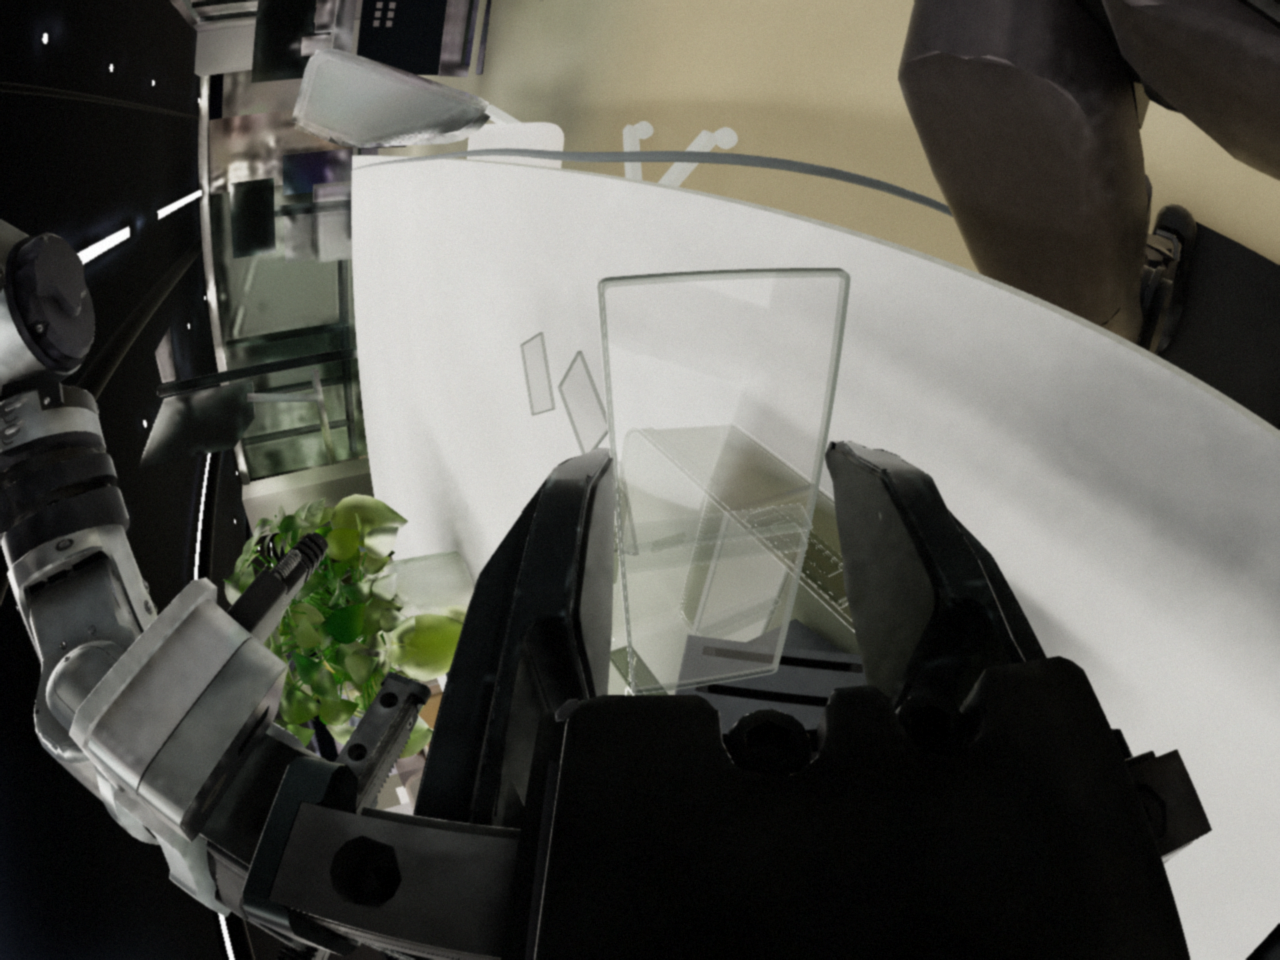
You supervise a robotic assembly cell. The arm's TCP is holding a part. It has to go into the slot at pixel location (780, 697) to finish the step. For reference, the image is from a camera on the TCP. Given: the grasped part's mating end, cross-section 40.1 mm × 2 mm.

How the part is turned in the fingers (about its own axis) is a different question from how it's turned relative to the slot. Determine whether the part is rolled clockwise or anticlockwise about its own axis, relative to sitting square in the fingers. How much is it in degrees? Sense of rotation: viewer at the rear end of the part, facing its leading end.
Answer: anticlockwise, 10°
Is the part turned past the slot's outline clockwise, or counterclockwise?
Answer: counterclockwise
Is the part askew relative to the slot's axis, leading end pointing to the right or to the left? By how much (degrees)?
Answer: 0°
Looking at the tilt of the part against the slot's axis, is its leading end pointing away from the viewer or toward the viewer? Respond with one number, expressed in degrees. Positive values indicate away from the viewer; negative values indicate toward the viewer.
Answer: -1
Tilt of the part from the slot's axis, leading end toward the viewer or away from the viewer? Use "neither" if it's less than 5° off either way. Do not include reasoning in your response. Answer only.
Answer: neither
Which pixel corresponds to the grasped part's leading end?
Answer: (705, 682)
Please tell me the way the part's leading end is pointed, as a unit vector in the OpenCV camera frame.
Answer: [0.04, 0.79, 0.61]
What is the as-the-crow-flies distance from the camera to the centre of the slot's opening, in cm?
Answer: 16.5 cm
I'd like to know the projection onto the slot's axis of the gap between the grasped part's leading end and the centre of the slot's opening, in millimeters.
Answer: 5.0 mm
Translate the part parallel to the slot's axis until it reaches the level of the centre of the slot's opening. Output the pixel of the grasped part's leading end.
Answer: (704, 691)
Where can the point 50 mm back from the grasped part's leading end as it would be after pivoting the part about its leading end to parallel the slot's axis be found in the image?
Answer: (716, 558)
